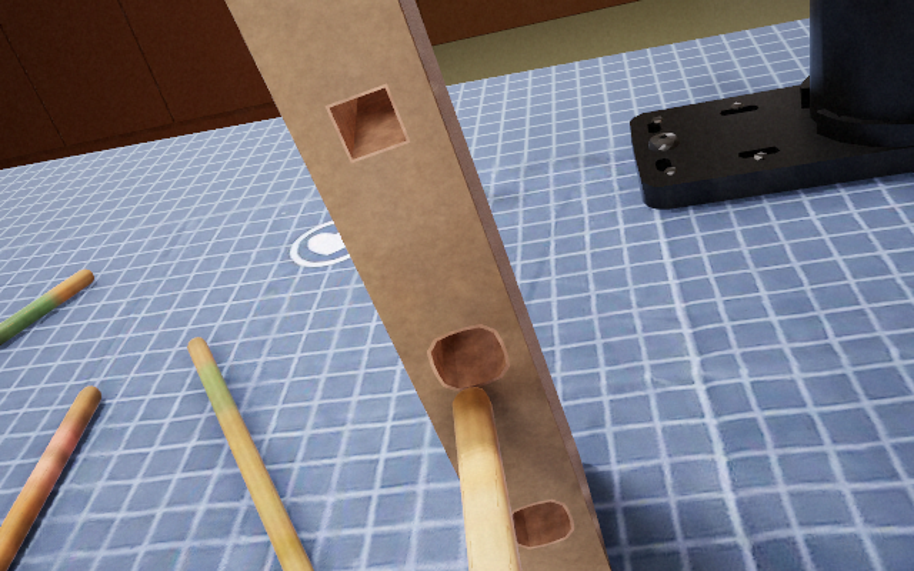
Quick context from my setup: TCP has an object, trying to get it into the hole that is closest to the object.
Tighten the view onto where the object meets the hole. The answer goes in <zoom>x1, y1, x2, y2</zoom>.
<zoom>380, 300, 610, 530</zoom>
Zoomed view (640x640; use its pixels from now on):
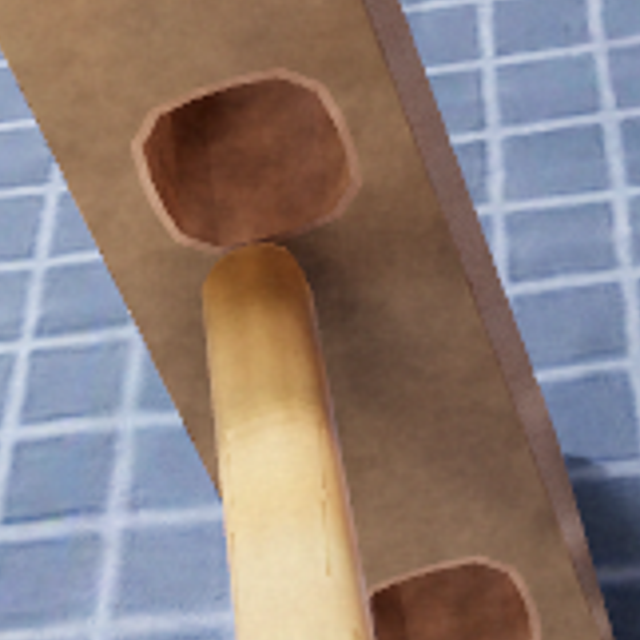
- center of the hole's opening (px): (247, 164)
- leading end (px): (255, 275)
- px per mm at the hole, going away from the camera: 12.0
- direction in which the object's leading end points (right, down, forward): [-0.06, -0.40, 0.91]
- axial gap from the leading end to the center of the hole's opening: 1.9 mm
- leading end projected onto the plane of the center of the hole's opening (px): (252, 257)
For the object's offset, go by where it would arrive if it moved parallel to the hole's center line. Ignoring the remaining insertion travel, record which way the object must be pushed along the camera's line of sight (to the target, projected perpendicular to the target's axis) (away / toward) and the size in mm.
Toward, 8.0 mm
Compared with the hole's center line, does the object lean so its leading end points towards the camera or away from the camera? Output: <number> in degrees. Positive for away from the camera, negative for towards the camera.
9.1
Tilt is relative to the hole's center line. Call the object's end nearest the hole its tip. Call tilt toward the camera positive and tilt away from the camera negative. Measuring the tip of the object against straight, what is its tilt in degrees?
-9.1°
